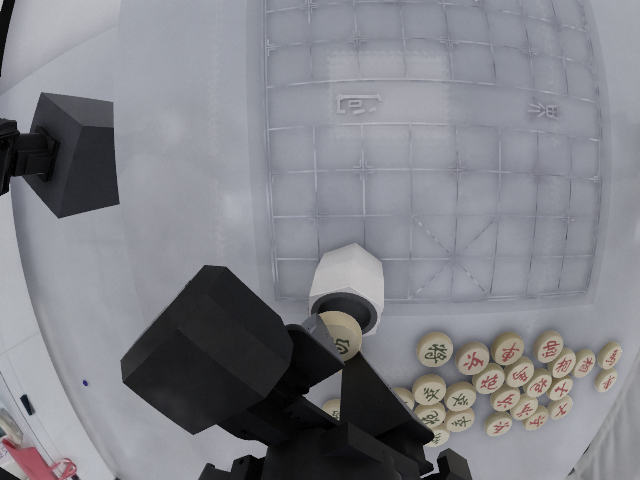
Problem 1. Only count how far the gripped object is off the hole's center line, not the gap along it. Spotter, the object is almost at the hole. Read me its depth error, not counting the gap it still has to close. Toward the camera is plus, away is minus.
+2.3 mm
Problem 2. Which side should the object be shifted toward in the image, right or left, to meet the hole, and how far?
Right, 5.0 mm
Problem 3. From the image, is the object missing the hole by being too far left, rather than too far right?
Yes
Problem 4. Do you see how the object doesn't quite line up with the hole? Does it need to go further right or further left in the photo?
It needs to go further right.
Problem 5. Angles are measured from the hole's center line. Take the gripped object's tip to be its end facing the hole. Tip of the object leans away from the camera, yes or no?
Yes
